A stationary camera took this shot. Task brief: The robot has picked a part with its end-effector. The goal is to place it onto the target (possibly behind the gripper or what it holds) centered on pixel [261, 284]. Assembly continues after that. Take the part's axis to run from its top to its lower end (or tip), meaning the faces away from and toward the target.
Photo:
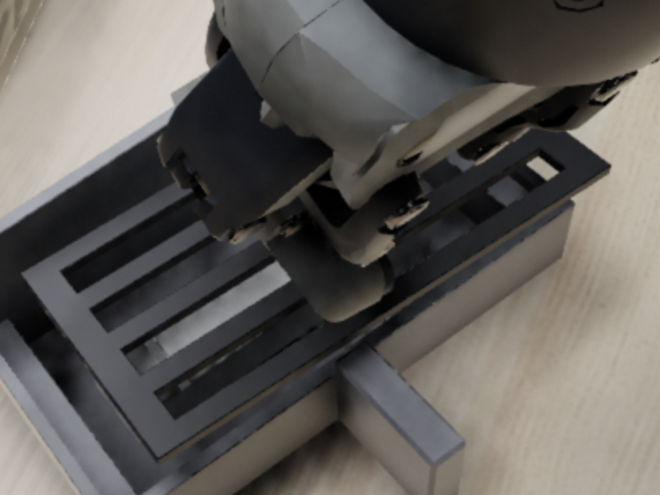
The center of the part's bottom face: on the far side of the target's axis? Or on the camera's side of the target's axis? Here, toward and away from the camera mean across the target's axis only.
far side
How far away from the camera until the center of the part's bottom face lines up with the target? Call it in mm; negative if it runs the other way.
-5
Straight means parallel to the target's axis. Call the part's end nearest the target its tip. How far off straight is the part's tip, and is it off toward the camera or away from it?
3°, toward the camera
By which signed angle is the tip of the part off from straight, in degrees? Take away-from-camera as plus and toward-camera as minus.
-3°
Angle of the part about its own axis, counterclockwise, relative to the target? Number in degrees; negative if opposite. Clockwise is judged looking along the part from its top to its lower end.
-1
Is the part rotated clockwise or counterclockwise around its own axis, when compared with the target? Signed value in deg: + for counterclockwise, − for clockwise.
-1
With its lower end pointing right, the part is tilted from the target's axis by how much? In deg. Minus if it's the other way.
-3
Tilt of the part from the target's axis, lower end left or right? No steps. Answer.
left
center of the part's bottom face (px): (309, 228)
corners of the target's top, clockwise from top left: (138, 320), (326, 192), (385, 247), (189, 383)
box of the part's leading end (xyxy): [22, 38, 609, 466]
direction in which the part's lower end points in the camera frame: [0.18, 0.61, 0.77]
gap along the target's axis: 15 mm
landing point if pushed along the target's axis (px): (312, 261)
